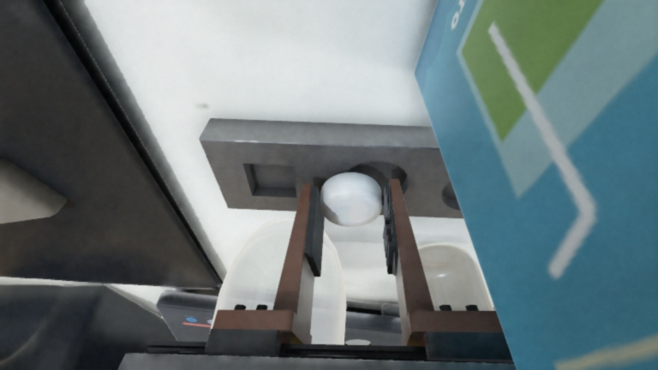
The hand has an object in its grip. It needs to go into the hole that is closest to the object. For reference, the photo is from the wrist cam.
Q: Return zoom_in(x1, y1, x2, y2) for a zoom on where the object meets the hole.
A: zoom_in(240, 80, 430, 270)
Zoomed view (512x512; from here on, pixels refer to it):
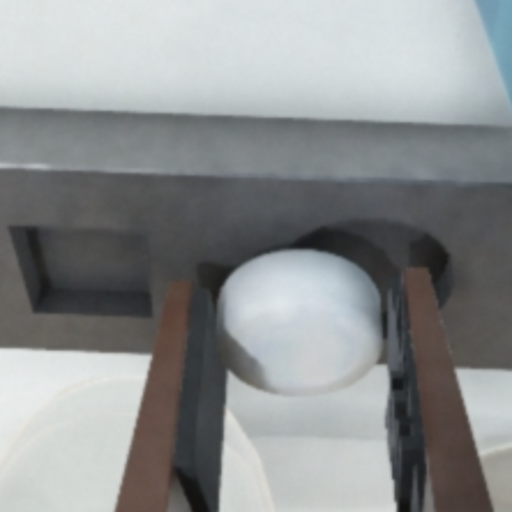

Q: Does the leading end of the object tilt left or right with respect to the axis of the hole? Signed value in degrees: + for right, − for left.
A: 0

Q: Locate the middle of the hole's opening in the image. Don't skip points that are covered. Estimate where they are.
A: [360, 286]

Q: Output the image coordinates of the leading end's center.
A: [298, 304]

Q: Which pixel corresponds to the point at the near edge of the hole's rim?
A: [360, 218]

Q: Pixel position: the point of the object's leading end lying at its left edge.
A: [218, 307]

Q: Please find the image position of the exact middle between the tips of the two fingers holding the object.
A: [300, 323]

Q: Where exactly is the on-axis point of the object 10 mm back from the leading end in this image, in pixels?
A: [298, 344]

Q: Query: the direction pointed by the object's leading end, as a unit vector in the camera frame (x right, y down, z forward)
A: [0.05, -0.74, 0.67]

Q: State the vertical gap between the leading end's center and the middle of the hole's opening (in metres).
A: 0.0050 m

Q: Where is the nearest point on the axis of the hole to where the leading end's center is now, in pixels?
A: [362, 305]

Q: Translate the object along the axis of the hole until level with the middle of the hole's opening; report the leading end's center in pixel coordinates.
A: [298, 285]

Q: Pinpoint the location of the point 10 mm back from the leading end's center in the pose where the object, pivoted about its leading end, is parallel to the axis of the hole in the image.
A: [299, 344]

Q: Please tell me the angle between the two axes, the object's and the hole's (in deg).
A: 0 deg
